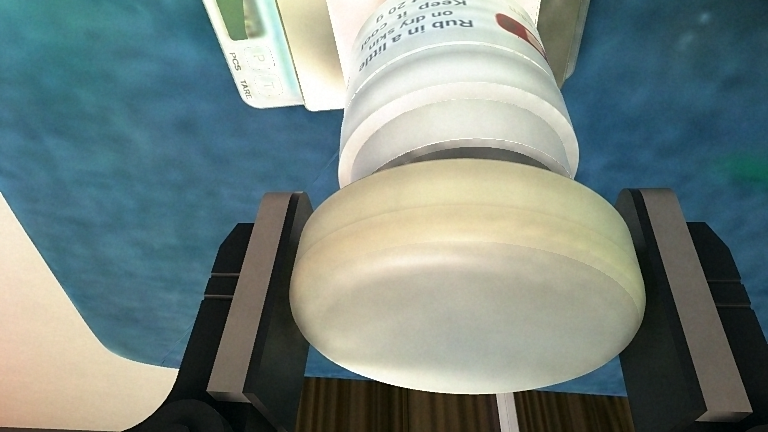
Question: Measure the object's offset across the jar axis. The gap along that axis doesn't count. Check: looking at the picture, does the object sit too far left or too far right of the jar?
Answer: Too far left
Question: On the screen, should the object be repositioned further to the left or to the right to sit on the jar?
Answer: It should be repositioned further to the right.
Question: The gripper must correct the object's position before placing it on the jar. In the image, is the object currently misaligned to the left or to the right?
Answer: To the left
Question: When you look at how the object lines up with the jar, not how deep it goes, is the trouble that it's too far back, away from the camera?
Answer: No
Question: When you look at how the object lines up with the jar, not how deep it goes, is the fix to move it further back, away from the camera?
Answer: Yes
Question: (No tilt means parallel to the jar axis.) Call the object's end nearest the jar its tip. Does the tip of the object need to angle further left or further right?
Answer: Further left
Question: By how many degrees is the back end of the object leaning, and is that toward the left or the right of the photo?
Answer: 4.6°, toward the left.
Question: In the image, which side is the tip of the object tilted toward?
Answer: Right
